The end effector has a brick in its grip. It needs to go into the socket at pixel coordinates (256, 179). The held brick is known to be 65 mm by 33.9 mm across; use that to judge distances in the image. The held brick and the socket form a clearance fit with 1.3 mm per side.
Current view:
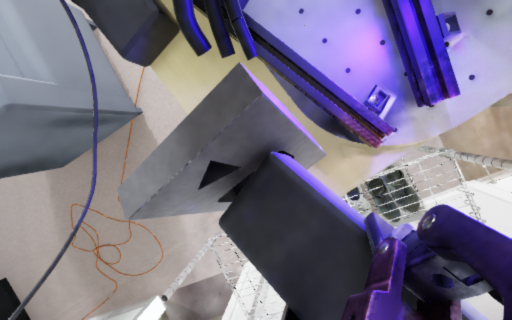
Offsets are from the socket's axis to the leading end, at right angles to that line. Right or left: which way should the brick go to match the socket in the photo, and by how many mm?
Right, 6.3 mm

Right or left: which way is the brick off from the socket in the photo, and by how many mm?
Left, 6.3 mm

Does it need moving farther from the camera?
Yes.

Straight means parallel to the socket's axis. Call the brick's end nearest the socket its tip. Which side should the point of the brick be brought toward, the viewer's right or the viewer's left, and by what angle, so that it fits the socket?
The viewer's right, 15°

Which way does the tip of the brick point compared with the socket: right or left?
Left
